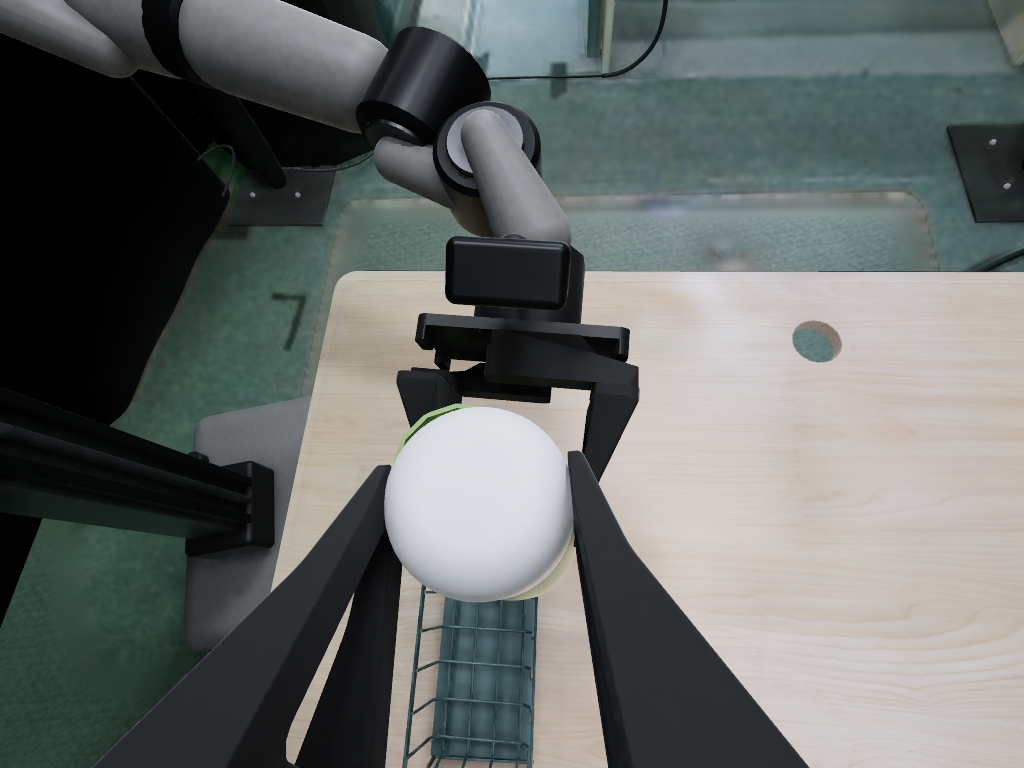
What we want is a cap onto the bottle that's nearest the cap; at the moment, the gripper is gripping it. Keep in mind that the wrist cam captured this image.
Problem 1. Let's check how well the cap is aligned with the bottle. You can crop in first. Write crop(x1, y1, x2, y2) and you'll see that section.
crop(350, 298, 820, 768)
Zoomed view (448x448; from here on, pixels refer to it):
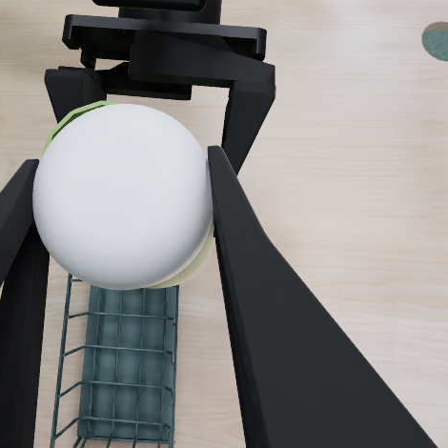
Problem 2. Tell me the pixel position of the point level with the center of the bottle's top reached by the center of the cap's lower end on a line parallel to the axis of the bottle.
(136, 205)
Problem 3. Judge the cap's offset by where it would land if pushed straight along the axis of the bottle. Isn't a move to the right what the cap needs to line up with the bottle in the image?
No
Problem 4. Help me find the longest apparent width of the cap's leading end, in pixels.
163 px
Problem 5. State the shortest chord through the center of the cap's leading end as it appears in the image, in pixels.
156 px
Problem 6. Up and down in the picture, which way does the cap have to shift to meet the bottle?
Up
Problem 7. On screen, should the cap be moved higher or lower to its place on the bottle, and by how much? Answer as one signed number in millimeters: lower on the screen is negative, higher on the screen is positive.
+12.9 mm
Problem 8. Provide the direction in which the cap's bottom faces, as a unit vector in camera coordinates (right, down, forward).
[0.09, 0.35, 0.93]
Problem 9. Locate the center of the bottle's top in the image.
(102, 160)
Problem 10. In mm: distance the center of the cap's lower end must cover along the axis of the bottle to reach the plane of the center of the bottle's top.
5.1 mm
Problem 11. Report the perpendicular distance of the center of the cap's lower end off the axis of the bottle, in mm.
16.5 mm
